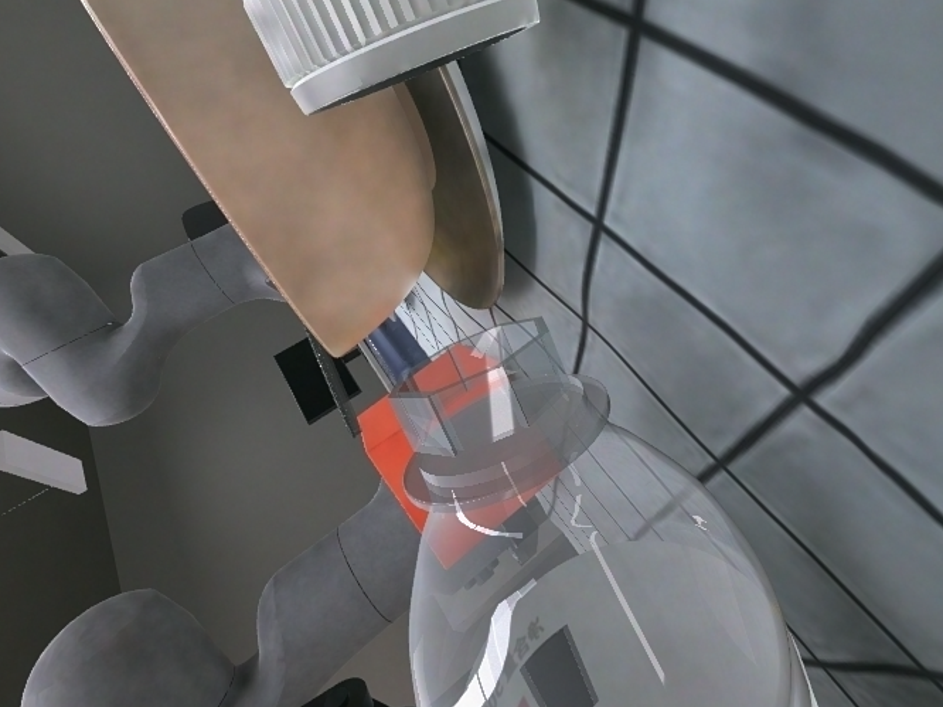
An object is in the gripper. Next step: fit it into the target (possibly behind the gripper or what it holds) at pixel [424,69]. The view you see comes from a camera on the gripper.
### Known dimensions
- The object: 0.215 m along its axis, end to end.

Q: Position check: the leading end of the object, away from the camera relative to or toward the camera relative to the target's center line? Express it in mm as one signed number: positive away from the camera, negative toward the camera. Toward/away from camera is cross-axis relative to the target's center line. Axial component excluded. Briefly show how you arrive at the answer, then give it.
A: Leading end at (470, 354), target at (424, 69)
Gap along the axis ≈ 34.7 mm
Pushed straight in, it lands at (342, 100)
Its miss has a component of 1.8 px toward the camera
Scale that way ≈ 0.34 px/mm
Offset = 1.8 / 0.34 = 5.3 mm
Answer: -5.3
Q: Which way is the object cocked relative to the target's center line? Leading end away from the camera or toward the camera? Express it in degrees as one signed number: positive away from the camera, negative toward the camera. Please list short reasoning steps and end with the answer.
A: If it were straight, the object would be seen about 120° from end-on
It's seen about 104° from end-on
Its tail end leans 120 - 104 = 16° toward the camera, so its leading end points away from the camera
Answer: 16
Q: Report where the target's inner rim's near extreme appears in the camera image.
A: (432, 60)
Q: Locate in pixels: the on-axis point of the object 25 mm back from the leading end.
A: (536, 502)
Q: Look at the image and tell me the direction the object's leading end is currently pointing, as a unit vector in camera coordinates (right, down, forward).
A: [-0.37, -0.91, -0.19]
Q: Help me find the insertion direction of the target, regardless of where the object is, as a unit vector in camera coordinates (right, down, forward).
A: [-0.33, -0.83, -0.45]
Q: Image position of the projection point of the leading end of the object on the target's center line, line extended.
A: (524, 310)
